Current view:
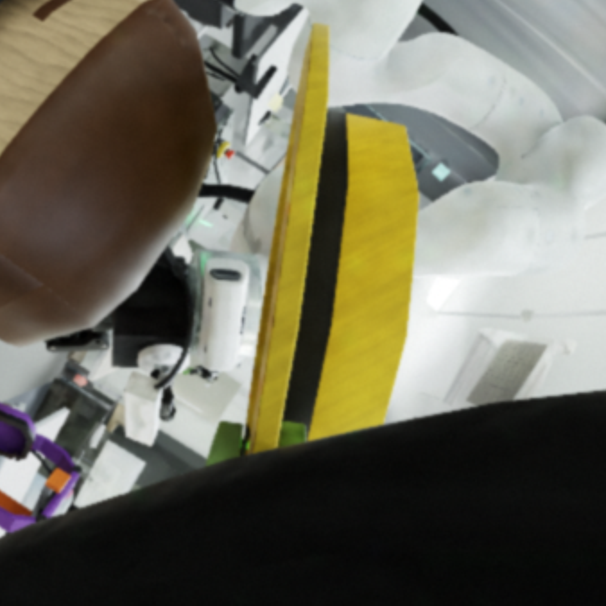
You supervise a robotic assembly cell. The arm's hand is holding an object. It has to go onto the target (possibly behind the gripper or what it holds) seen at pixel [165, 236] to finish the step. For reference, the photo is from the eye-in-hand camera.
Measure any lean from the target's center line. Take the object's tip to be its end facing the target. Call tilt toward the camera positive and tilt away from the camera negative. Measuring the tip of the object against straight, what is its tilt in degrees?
-2°
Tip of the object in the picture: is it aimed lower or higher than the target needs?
lower
